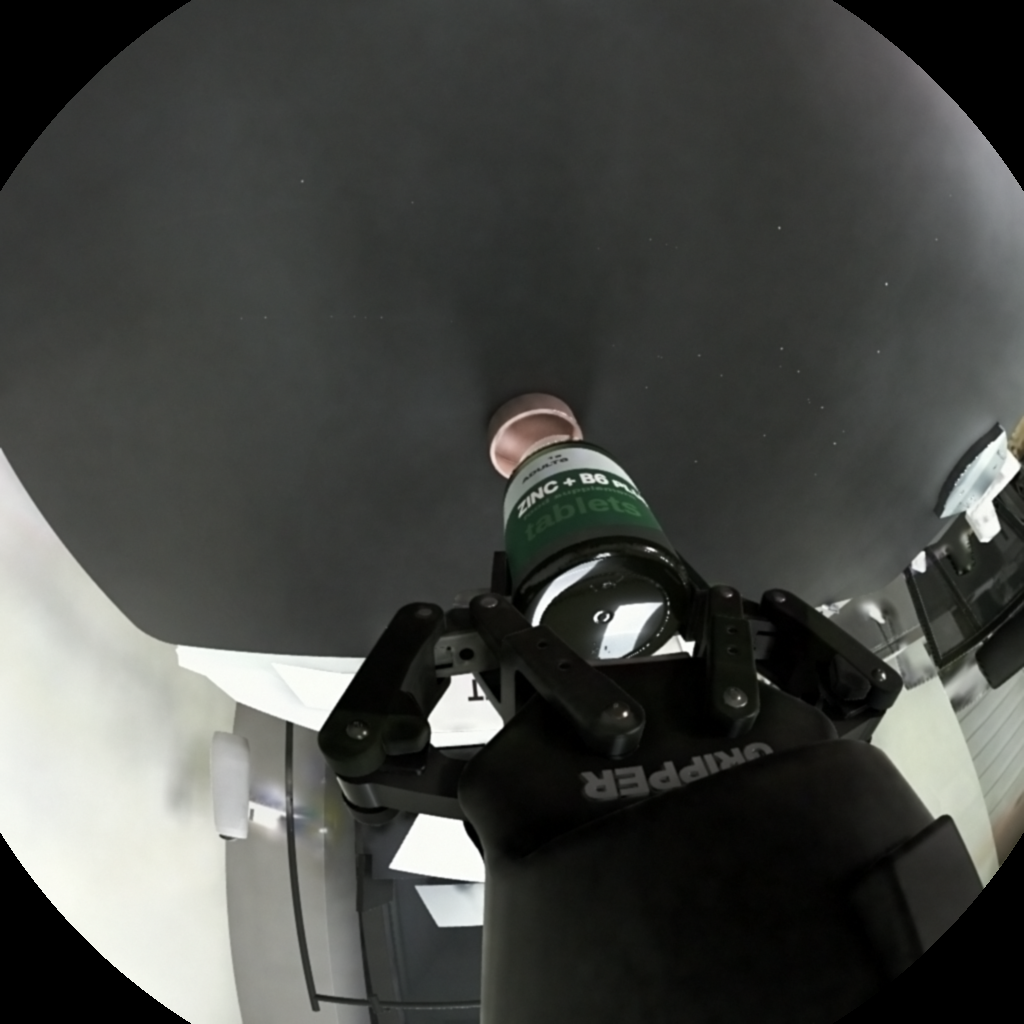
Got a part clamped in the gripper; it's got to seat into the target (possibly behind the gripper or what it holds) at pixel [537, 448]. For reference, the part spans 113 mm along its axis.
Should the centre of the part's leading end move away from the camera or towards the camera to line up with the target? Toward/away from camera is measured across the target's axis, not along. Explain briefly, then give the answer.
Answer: Leading end at (559, 475), target at (537, 448)
Gap along the axis ≈ 15.0 mm
Pushed straight in, it lands at (553, 457)
Its miss has a component of 13.5 px away from the camera
Scale that way ≈ 1.32 px/mm
Offset = 13.5 / 1.32 = 10.2 mm
Final answer: towards
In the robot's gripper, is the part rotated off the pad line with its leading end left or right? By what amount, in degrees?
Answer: 1 deg left
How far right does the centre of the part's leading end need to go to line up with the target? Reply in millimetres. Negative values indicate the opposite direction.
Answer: -7.5
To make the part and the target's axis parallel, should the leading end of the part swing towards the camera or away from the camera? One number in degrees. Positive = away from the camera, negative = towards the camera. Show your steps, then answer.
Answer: If it were straight, the part would be seen about 44° from end-on
It's seen about 27° from end-on
Its tail end leans 44 - 27 = 17° towards the camera, so its leading end points away from the camera
Final answer: -17
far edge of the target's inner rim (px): (546, 478)
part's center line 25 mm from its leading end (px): (566, 496)
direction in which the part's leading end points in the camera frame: [-0.04, -0.51, 0.86]
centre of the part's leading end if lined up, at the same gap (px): (542, 465)
